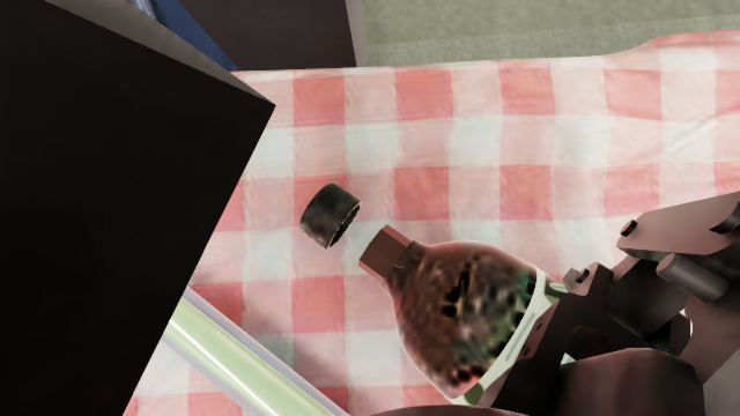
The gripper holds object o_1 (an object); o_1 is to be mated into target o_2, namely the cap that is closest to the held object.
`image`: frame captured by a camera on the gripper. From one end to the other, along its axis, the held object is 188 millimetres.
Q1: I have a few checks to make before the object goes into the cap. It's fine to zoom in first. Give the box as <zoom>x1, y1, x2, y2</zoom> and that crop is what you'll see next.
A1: <zoom>300, 120, 570, 390</zoom>
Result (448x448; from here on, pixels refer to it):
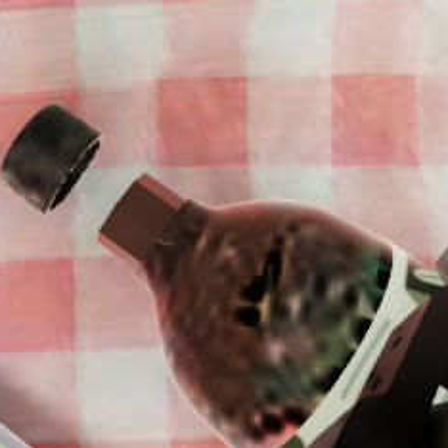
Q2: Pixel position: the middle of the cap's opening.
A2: (75, 175)
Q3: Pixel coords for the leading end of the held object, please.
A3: (121, 206)
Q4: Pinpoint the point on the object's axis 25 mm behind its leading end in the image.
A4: (195, 260)
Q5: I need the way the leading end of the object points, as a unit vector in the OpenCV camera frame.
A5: [-0.80, -0.56, 0.21]
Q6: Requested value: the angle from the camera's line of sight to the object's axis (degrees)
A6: 82
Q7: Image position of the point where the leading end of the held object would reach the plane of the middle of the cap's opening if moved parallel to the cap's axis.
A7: (75, 174)
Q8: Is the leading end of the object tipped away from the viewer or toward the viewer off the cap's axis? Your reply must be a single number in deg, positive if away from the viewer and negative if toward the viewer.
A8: 7
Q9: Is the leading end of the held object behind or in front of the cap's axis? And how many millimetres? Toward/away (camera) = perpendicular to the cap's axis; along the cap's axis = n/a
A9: Unclear from this view: somewhere between 15 mm in front and 3 mm behind. A closer look or another angle would help.
